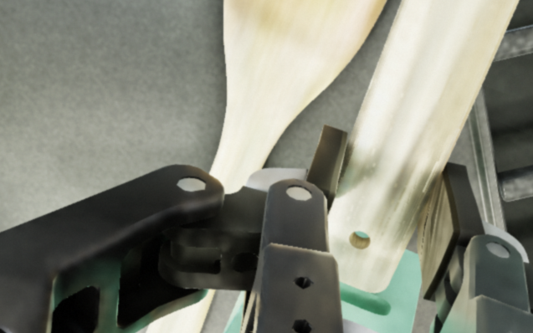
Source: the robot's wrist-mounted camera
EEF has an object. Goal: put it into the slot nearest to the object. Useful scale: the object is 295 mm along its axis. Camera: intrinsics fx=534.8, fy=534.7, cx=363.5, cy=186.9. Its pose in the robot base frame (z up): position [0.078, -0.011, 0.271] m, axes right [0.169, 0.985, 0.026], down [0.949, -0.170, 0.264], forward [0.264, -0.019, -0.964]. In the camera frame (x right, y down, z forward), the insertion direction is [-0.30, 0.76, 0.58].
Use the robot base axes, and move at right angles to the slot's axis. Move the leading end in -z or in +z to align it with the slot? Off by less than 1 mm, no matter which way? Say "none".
+z

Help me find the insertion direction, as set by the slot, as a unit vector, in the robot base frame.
[0.82, -0.44, -0.37]

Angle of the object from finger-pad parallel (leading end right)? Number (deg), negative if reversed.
-1

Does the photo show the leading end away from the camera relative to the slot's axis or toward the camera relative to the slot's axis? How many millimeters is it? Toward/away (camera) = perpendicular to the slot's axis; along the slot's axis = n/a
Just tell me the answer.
away, 3.2 mm

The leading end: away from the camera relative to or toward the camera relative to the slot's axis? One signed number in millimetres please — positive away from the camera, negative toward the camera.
3.2

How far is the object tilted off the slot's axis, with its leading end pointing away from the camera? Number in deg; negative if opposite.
-1

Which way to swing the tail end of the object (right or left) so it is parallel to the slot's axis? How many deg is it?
right, 1°

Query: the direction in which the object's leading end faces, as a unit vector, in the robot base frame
[0.83, -0.43, -0.35]

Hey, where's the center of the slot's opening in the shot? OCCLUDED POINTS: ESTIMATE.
[349, 293]

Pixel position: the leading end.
[344, 276]

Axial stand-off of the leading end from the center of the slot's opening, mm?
2.7 mm

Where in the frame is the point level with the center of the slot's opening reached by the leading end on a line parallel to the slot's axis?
[342, 282]
